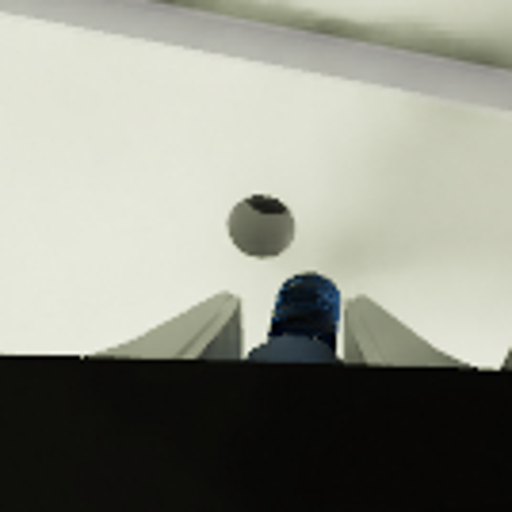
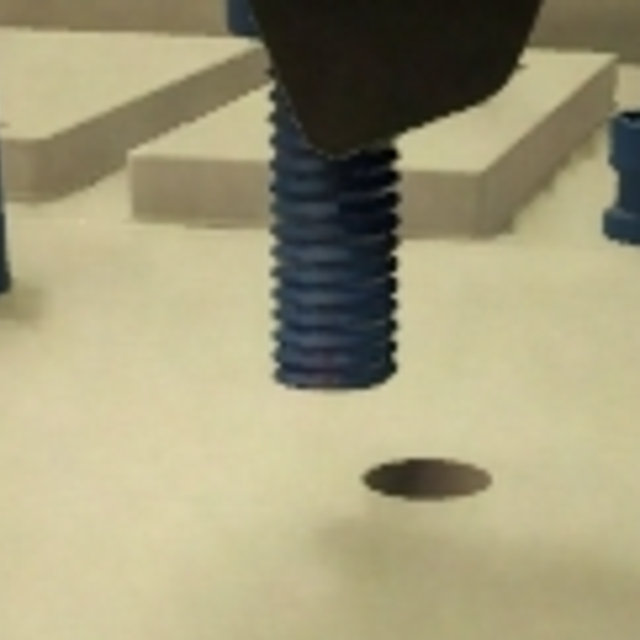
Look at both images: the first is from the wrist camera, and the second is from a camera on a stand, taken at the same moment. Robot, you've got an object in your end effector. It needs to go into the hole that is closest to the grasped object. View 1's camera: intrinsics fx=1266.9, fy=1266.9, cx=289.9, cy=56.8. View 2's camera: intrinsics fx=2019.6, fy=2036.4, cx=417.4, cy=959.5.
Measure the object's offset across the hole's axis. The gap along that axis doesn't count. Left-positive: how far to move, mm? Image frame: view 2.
-6 mm
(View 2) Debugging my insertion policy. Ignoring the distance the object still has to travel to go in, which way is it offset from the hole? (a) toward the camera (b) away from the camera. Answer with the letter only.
a
